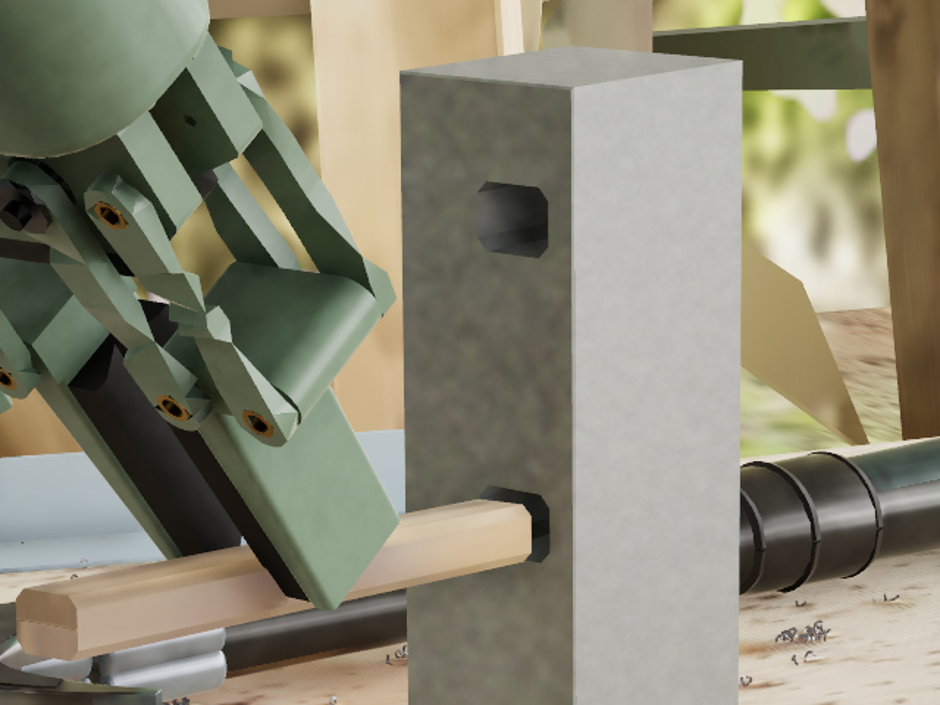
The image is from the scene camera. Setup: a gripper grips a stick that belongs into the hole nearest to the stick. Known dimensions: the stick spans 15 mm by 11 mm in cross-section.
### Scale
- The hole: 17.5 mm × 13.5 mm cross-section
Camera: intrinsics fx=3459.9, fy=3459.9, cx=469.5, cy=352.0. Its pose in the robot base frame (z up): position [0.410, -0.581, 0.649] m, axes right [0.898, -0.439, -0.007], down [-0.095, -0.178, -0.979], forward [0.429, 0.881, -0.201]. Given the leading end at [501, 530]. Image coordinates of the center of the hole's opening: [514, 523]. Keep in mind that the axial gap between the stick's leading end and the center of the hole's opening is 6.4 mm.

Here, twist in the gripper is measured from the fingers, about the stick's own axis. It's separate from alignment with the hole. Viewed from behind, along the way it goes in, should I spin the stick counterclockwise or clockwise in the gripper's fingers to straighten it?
clockwise
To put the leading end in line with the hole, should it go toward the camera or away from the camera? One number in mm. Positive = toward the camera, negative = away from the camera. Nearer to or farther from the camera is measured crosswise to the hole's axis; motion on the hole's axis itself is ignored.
-2.0
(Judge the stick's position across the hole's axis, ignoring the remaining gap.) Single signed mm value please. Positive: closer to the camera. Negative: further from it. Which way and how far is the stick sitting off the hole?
2.0
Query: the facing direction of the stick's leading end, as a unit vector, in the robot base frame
[0.92, 0.39, -0.06]
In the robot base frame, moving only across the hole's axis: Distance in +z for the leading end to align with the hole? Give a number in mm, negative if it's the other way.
-0.4
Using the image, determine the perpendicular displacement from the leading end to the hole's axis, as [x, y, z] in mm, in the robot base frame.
[-0.8, 1.9, -0.4]
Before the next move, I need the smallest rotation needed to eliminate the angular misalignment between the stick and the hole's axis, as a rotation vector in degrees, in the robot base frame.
[1, -3, 1]
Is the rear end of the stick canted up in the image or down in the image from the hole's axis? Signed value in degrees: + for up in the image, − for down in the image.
3
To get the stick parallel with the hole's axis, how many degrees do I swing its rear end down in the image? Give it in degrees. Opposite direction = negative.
3
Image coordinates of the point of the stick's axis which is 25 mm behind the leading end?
[413, 548]
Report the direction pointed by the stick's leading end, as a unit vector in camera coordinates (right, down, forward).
[0.66, -0.10, 0.75]
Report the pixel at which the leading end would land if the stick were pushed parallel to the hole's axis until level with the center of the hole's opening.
[522, 523]
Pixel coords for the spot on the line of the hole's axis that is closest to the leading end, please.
[492, 530]
